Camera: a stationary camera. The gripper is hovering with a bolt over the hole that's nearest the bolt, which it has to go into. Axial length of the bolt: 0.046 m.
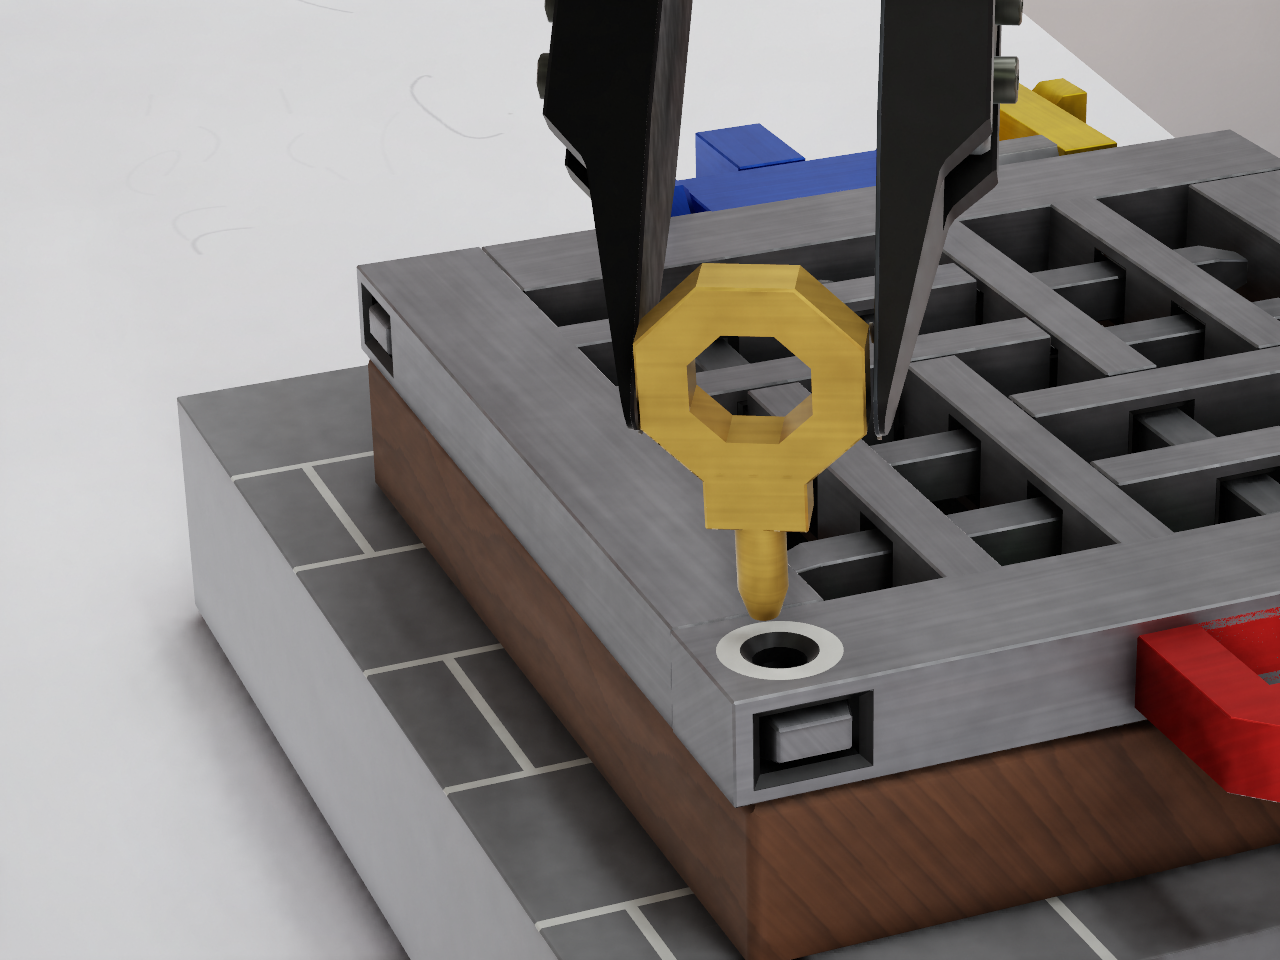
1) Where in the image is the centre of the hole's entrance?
(779, 650)

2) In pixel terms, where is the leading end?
(764, 613)

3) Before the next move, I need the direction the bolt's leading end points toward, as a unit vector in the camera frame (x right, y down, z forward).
[0.06, 0.84, 0.53]

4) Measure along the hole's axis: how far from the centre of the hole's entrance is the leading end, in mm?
3 mm

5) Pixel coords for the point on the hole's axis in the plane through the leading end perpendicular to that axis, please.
(779, 625)

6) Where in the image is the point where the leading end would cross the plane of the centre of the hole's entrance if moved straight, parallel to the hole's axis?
(764, 638)

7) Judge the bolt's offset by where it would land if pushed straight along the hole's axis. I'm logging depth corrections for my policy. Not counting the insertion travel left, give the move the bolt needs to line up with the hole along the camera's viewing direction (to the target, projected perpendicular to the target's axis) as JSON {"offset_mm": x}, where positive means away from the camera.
{"offset_mm": -3}

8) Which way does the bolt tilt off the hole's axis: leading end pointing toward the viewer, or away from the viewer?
Away

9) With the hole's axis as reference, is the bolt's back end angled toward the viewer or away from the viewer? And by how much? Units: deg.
Toward, 8°

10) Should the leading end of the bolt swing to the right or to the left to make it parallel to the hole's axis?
Left

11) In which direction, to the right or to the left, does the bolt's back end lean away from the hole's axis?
Left
